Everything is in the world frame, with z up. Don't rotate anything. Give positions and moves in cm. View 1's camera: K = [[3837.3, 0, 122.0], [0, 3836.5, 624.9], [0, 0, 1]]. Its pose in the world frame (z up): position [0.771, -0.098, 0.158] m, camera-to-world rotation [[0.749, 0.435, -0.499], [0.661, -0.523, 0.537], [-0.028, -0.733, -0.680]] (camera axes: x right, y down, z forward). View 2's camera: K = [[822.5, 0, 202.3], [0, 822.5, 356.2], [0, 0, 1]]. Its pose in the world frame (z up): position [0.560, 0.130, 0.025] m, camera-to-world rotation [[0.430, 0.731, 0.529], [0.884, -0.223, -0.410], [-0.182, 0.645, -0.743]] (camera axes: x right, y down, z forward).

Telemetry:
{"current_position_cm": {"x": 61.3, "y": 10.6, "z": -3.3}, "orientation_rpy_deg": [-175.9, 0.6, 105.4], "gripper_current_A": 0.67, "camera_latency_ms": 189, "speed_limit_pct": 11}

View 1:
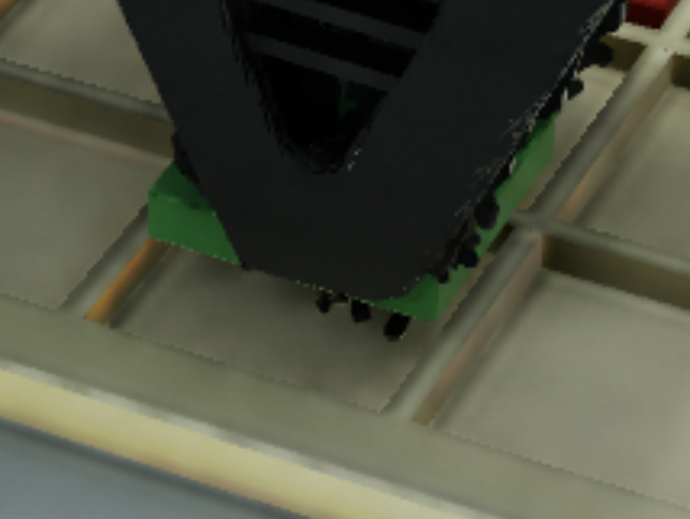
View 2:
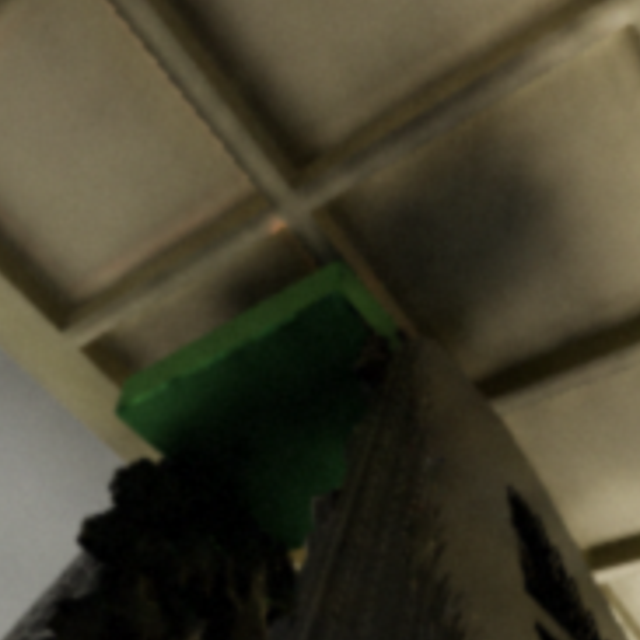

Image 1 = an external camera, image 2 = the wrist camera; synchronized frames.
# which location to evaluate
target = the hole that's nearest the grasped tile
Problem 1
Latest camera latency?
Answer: 189 ms
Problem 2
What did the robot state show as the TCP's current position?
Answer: {"x": 61.3, "y": 10.6, "z": -3.3}
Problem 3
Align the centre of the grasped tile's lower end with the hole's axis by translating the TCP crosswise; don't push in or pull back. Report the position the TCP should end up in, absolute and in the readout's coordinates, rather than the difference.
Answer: {"x": 61.2, "y": 10.0, "z": -3.3}
